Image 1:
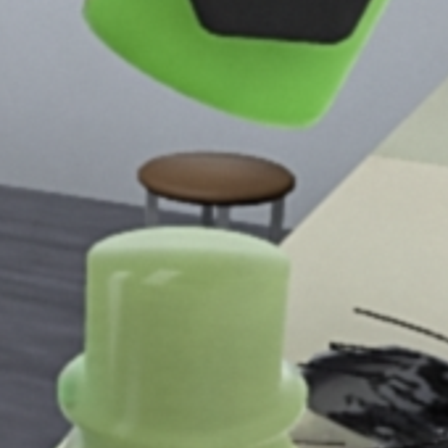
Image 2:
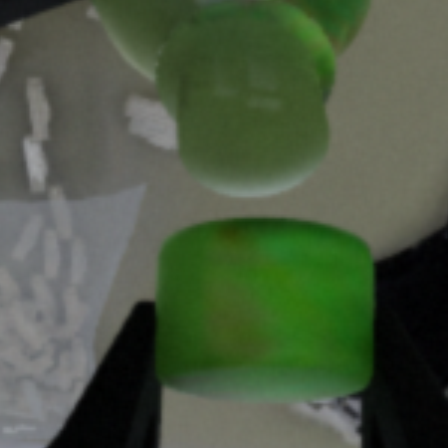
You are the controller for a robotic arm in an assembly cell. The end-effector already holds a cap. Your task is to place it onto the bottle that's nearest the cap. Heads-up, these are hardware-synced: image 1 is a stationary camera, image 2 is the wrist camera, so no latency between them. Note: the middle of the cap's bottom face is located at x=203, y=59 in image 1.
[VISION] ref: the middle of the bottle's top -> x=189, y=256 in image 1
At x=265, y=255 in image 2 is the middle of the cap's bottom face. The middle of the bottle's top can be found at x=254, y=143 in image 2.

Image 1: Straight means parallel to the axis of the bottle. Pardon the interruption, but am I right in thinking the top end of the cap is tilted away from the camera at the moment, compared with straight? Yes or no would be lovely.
No
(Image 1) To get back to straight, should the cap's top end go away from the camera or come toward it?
Away
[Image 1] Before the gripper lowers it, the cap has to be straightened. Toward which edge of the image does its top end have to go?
Left
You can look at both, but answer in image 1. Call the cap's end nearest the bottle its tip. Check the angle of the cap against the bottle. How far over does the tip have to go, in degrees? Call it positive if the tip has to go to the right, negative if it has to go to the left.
+22°
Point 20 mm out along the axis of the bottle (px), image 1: x=197, y=90
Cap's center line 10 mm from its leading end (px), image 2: x=264, y=322
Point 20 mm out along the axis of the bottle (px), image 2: x=264, y=234
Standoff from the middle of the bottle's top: 24 mm
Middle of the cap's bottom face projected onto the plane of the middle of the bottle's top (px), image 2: x=253, y=145
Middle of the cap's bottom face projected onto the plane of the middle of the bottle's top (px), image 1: x=193, y=257
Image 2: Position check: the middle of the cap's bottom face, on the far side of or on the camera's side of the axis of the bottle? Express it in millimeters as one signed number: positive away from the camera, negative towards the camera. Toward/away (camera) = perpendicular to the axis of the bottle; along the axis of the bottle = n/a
0
